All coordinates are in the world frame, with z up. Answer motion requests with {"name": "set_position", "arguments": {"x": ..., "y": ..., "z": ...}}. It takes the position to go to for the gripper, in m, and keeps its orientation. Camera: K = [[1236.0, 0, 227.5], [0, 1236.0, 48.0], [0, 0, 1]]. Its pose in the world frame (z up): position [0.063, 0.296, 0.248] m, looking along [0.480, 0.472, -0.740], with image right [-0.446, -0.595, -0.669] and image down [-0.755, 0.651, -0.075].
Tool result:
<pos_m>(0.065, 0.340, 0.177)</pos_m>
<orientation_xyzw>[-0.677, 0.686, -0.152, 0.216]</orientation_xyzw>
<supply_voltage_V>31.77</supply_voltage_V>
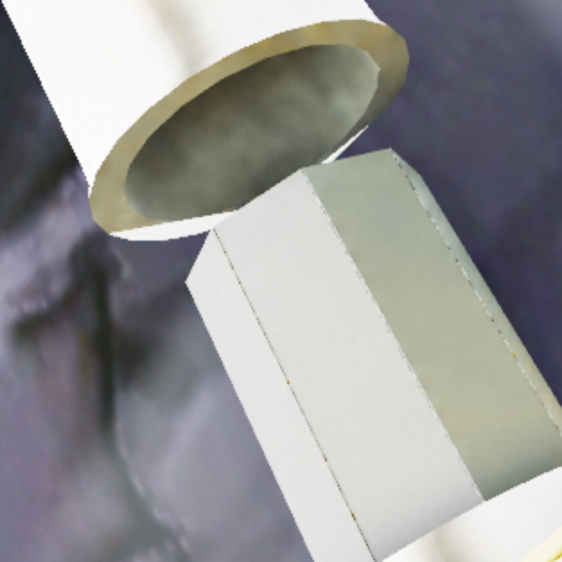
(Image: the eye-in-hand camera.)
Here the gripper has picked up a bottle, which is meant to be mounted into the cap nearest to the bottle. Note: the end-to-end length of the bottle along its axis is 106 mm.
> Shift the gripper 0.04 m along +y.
{"name": "set_position", "arguments": {"x": 0.065, "y": 0.380, "z": 0.177}}
